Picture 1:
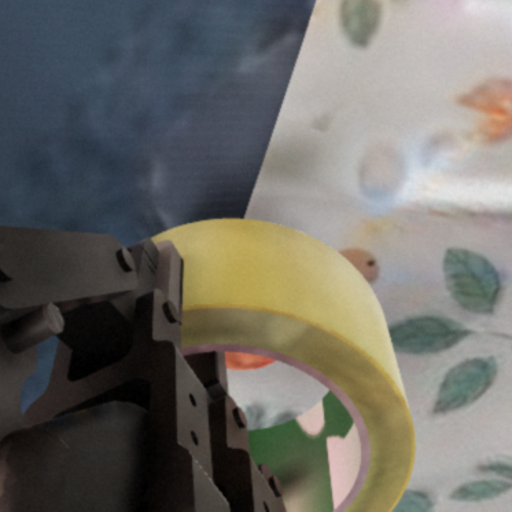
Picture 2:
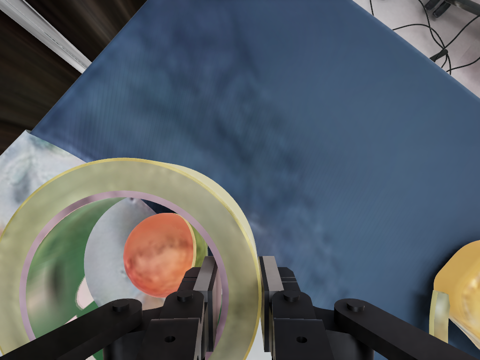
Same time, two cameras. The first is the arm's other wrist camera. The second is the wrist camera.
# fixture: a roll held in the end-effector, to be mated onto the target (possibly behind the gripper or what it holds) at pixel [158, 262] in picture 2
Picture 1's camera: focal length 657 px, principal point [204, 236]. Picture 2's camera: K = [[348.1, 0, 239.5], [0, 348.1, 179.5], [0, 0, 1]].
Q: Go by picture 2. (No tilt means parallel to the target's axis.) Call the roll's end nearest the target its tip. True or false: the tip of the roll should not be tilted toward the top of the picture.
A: True
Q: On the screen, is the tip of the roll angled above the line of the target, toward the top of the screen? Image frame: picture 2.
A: Yes
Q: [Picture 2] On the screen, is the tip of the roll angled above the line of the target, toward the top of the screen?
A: Yes
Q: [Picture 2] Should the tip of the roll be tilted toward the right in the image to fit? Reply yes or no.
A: no
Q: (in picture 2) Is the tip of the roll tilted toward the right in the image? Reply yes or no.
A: yes
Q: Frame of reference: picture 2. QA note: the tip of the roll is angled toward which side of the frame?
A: Right
